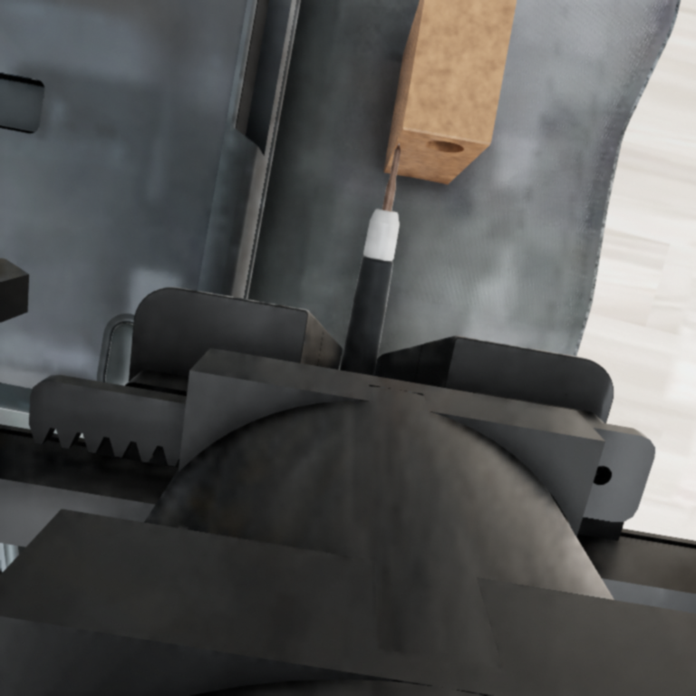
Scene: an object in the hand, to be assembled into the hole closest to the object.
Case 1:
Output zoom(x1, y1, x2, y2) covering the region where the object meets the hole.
zoom(290, 100, 510, 320)
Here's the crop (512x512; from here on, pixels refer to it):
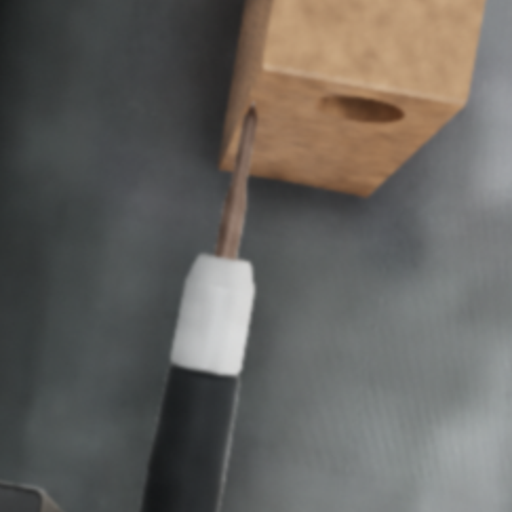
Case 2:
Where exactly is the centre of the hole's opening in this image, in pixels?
(358,109)
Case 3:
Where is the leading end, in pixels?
(254,100)
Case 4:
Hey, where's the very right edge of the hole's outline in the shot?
(404,116)
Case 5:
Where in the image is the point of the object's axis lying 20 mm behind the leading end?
(220,284)
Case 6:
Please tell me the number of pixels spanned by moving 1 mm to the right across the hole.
9.4
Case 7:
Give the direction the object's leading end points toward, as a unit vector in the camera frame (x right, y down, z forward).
[0.17, -0.95, -0.25]
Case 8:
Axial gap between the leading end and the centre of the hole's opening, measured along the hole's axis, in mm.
0 mm
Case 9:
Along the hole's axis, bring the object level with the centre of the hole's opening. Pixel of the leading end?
(254,99)
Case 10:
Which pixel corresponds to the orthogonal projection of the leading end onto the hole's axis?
(358,110)
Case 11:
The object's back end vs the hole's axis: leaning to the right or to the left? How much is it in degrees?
1 deg left
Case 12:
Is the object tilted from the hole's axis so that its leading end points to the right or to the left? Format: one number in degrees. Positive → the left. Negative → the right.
-1
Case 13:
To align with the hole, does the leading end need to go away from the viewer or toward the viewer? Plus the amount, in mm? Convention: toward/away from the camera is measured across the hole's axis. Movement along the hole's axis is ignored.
2 mm toward
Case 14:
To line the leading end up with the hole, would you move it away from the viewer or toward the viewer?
Toward
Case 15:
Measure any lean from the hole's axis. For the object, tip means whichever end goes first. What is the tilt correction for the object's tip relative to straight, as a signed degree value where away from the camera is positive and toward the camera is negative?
+10°
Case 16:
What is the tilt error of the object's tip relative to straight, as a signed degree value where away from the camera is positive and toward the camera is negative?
-10°
